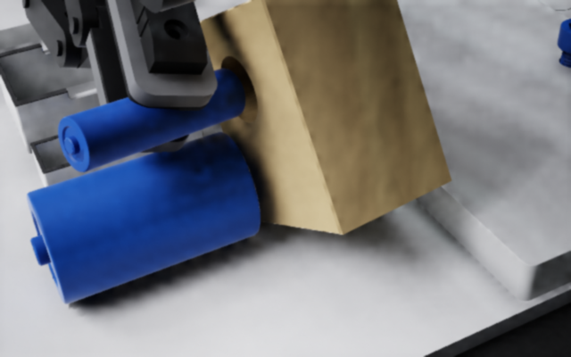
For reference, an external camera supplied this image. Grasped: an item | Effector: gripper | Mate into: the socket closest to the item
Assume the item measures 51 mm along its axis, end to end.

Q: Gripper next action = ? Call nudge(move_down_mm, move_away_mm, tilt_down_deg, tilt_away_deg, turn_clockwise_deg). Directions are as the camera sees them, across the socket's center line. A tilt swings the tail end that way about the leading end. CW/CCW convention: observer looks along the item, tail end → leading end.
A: nudge(0.2, 0.3, 2, 14, 0)
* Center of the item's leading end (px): (230, 92)
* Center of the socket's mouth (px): (238, 89)
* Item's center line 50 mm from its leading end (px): (72, 145)
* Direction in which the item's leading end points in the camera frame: [0.72, -0.32, 0.62]
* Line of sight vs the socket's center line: 66.2°
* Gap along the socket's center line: 2.8 mm
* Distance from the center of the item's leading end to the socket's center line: 0.4 mm
